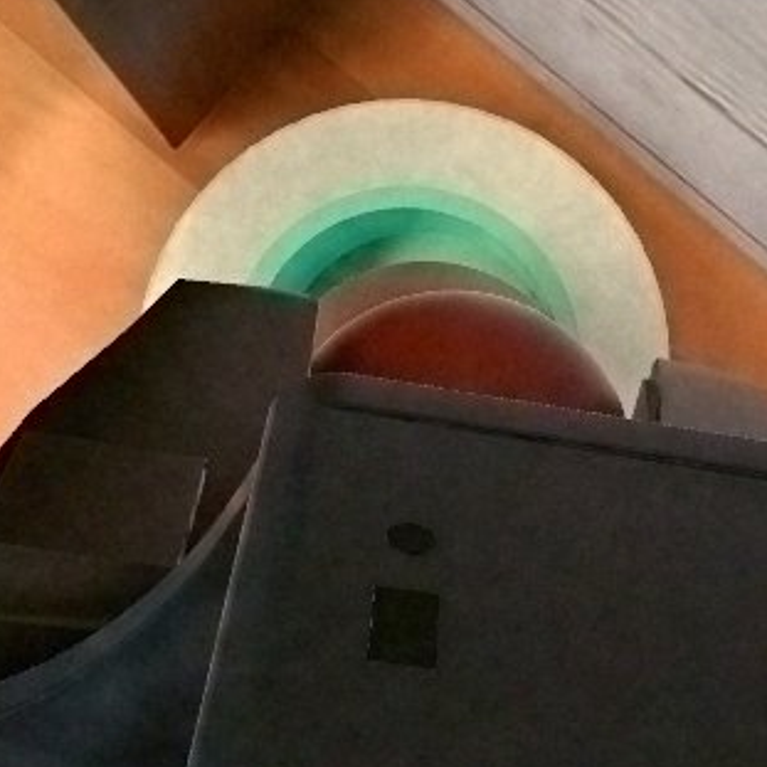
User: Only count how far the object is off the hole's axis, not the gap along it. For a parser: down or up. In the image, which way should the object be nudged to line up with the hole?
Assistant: up
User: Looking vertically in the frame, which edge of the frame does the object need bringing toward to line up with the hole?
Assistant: The top edge
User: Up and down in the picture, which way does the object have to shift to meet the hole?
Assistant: Up
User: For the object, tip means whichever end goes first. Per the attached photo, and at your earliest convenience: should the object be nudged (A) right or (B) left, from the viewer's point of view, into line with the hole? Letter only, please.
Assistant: B
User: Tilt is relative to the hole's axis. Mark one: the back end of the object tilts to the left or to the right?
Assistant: right
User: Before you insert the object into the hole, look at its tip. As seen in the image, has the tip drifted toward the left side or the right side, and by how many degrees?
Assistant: The left side, 6.9 degrees
